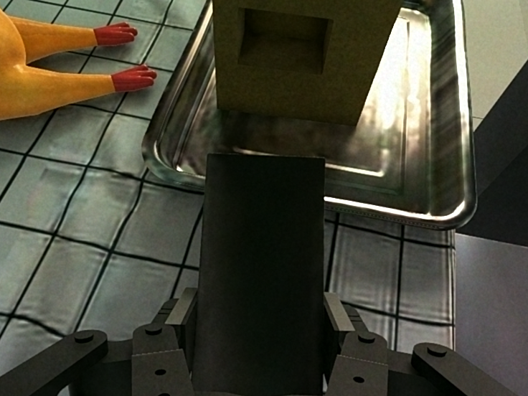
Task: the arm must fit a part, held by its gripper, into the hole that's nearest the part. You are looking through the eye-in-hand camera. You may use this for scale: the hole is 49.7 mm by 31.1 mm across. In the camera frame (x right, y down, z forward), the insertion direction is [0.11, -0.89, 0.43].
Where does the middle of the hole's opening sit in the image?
(282, 43)

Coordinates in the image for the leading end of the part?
(266, 171)

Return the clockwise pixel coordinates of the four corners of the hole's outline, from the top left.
(237, 7), (334, 19), (321, 75), (237, 64)

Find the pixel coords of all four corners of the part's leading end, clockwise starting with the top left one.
(206, 151), (327, 155), (315, 189), (214, 185)

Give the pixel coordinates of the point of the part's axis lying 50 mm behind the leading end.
(261, 282)

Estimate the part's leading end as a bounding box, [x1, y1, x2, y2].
[206, 151, 327, 189]

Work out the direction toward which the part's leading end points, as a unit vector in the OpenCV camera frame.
[0.04, -0.97, 0.24]

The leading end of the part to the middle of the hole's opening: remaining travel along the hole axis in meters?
0.0900 m

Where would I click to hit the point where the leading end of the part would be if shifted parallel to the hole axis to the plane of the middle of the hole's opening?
(282, 43)

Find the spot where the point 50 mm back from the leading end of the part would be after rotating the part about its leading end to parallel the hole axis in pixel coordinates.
(252, 272)

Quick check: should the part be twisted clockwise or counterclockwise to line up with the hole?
clockwise

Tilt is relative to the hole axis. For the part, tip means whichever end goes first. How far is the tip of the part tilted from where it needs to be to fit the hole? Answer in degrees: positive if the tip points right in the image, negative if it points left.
-5°

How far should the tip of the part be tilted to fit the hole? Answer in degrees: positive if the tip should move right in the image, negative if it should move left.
+5°

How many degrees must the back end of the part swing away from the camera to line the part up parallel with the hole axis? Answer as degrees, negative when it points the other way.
-12

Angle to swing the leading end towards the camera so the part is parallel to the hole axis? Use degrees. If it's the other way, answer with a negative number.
-12
